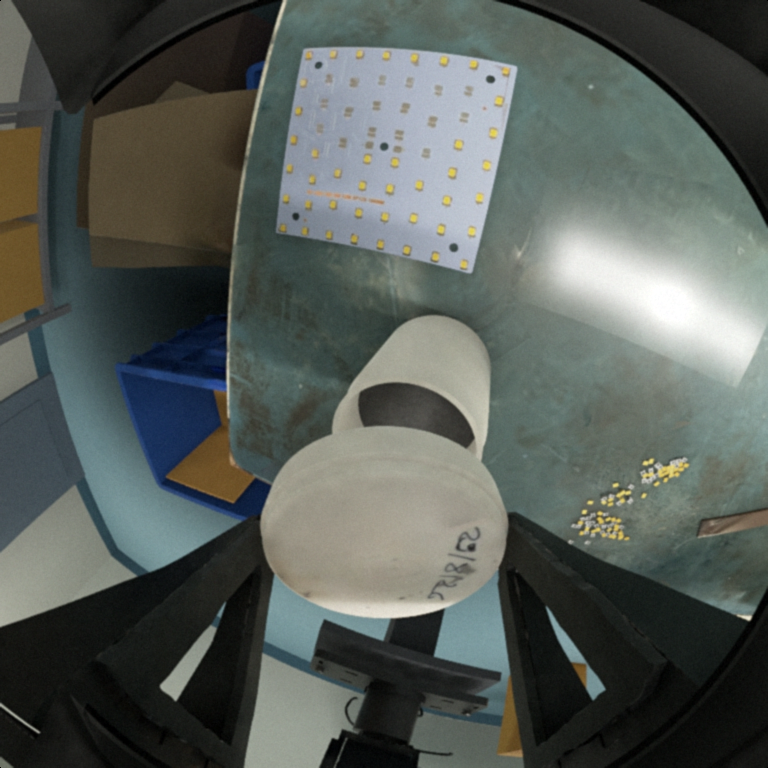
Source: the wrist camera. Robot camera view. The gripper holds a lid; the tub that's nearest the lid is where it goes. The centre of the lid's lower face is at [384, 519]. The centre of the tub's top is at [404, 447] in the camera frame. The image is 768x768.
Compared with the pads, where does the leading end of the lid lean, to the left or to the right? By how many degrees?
0°
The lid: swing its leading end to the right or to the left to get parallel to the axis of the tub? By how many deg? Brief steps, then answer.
Leading end at [384, 519]
10 mm back along its center line: [384, 547]
If it were straight, that would be at [373, 546]
The difference has a component of 10.4 px to the right
At about 3.95 px/mm, that's 10.4 / 3.95 = 2.6 mm
Its rear end leans asin(2.6 / 10) = 15° that way, so its leading end points to the left
So: 15° right
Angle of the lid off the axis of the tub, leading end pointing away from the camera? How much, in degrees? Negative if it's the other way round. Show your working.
Leading end at [384, 519]
10 mm back along its center line: [384, 547]
If it were straight, that would be at [373, 546]
The difference has a component of 1.7 px nearer to the camera
At about 2.25 px/mm, that's 1.7 / 2.25 = 0.8 mm
Its rear end leans asin(0.8 / 10) = 5° that way, so its leading end points further from the camera
So: 5
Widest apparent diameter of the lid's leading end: 227 px
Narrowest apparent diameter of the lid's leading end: 155 px
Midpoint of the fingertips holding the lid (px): [384, 536]
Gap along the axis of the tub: 33.6 mm
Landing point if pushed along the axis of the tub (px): [411, 448]
